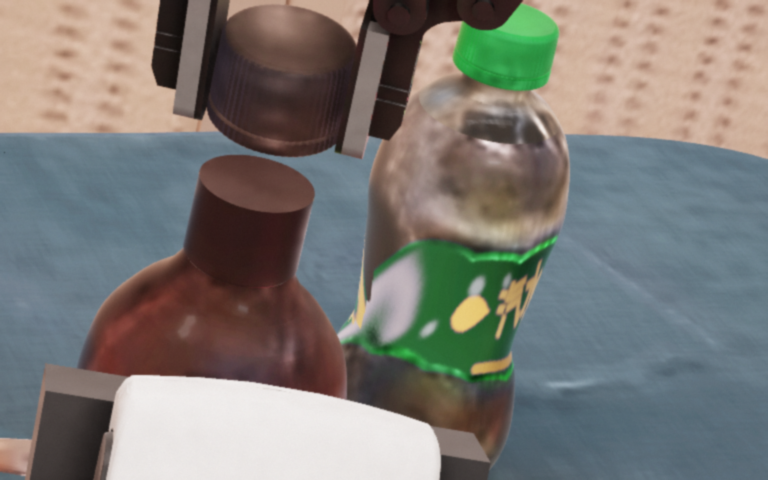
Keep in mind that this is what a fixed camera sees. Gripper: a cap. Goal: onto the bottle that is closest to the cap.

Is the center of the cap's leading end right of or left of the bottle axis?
Right
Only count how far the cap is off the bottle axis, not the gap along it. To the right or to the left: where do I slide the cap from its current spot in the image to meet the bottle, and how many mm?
To the left, 0.9 mm
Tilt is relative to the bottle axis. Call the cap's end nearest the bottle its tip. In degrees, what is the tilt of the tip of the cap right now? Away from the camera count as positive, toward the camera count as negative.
+7°
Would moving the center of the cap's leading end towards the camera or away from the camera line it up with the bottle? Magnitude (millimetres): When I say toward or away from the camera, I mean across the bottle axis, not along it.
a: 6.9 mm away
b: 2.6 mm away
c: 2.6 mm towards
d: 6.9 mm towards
d
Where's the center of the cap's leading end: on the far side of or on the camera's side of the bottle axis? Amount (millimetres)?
Far side, 6.9 mm
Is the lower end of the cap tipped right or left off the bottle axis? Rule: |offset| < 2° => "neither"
neither
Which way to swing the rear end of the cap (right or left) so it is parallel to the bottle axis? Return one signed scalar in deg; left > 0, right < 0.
-1
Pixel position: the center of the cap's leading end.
(275, 119)
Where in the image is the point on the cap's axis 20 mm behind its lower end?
(289, 47)
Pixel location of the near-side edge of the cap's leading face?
(267, 156)
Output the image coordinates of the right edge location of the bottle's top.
(315, 195)
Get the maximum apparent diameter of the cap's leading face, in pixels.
140 px
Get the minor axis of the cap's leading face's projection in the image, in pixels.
73 px
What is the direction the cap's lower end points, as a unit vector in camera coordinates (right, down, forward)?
[-0.18, 0.81, 0.55]
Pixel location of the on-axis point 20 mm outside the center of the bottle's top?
(273, 107)
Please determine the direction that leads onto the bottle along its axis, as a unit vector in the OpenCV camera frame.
[-0.21, 0.87, 0.45]
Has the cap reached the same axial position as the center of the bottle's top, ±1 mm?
No
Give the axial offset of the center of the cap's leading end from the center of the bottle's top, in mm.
13.8 mm
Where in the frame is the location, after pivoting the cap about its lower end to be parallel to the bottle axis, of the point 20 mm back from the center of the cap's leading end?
(292, 43)
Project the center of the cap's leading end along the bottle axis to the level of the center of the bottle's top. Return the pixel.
(263, 170)
